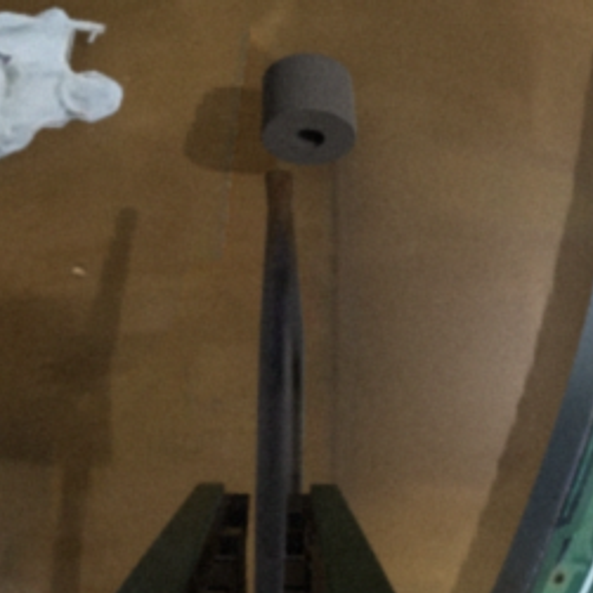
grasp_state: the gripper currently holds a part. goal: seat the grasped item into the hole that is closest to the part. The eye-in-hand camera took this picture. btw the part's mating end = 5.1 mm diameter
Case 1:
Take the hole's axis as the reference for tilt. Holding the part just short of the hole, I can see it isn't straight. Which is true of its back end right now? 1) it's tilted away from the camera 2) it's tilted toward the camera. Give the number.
1
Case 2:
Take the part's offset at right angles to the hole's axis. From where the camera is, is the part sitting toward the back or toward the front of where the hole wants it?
front
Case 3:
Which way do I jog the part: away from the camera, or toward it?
away
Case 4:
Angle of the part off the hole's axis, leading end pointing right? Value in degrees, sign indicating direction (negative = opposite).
0
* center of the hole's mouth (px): (308, 138)
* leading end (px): (279, 177)
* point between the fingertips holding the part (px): (266, 561)
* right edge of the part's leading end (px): (295, 176)
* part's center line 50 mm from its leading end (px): (276, 462)
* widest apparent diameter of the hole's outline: 32 px
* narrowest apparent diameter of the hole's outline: 19 px
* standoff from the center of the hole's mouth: 25.6 mm
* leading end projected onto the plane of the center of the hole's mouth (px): (279, 82)
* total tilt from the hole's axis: 4 degrees
